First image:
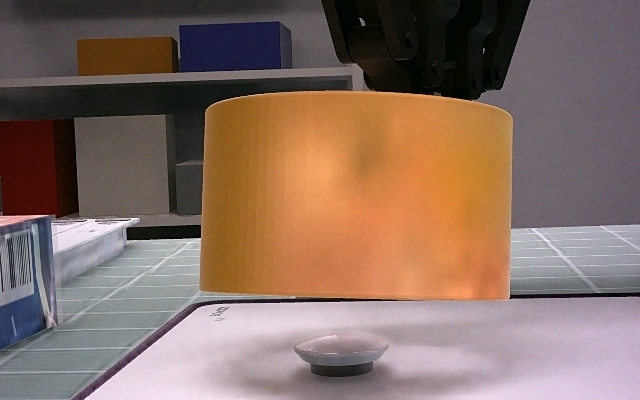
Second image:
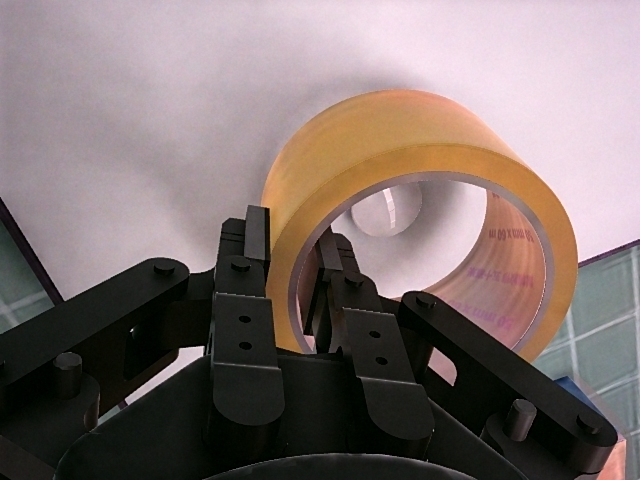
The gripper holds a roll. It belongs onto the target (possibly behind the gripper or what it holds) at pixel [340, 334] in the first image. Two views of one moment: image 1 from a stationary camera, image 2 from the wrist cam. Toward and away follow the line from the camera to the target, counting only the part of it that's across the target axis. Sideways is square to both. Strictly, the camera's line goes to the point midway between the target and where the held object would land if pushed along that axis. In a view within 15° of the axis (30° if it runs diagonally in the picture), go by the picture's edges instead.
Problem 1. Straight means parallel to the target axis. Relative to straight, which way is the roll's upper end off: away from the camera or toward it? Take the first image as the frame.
Its upper end is off away from the camera.
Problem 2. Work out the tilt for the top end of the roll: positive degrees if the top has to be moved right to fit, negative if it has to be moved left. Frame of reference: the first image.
-3°
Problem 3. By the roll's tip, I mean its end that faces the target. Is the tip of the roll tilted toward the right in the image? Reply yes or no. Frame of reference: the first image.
no
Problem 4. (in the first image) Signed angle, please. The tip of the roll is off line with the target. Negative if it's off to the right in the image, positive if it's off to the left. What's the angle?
3°
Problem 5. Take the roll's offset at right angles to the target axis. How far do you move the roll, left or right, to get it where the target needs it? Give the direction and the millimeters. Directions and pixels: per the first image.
4 mm left
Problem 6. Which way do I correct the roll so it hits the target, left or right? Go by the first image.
left
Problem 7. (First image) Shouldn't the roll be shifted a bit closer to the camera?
Yes
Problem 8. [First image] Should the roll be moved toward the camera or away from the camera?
toward the camera
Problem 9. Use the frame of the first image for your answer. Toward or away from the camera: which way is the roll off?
Away from the camera
